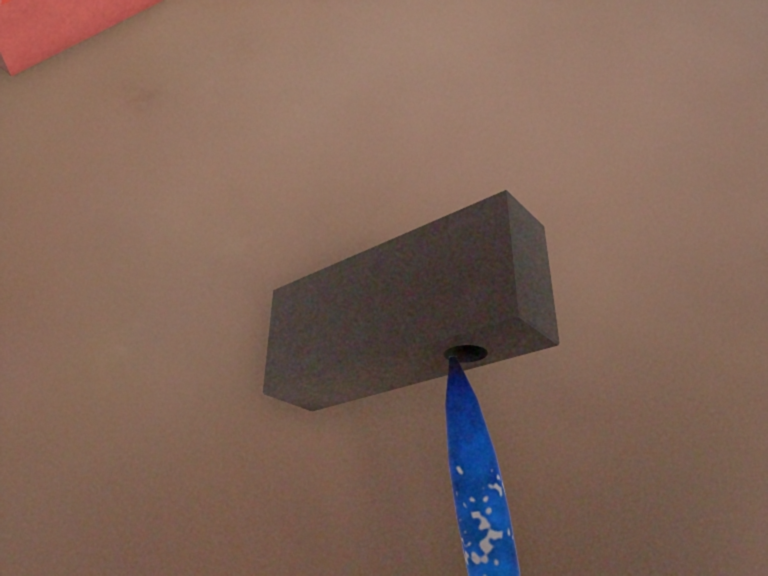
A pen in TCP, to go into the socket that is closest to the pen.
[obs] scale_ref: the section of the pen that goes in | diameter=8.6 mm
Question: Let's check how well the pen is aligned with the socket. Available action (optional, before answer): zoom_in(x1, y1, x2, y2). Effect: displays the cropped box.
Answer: zoom_in(350, 310, 540, 500)
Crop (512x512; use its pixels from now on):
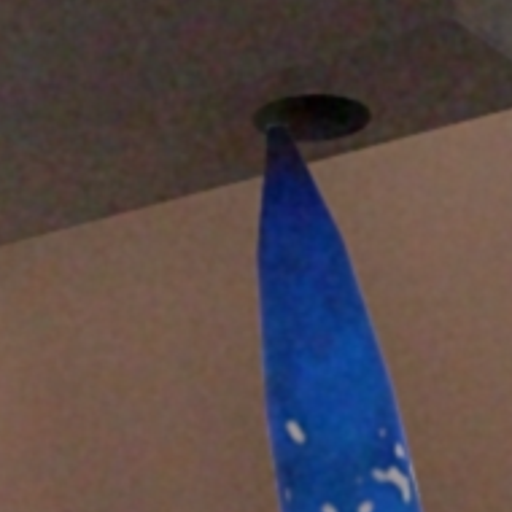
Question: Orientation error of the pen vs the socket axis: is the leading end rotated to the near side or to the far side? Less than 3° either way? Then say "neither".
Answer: near side
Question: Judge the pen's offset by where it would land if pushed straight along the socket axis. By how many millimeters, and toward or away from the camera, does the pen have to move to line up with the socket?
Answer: 2.9 mm away from the camera.
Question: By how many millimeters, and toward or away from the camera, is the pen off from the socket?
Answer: 2.9 mm toward the camera.
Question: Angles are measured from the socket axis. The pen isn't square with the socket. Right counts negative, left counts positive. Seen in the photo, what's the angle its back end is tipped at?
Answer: -7.9°
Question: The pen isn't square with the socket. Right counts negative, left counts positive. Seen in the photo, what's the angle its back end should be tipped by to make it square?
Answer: 7.9°
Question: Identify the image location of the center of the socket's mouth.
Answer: (311, 118)
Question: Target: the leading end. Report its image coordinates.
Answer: (276, 124)
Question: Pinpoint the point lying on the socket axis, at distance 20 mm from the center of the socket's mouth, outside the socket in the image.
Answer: (324, 353)
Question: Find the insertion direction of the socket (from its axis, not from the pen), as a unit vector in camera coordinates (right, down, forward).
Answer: [0.01, -0.88, 0.48]
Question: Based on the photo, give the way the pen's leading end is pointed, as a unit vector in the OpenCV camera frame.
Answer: [-0.16, -0.96, 0.24]
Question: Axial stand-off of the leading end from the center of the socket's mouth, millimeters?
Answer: 1.7 mm
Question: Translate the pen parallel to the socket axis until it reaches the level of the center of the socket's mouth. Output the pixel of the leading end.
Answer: (275, 106)
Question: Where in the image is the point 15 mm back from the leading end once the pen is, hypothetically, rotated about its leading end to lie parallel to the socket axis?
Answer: (284, 301)
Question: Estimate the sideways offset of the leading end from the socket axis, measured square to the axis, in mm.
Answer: 4.1 mm
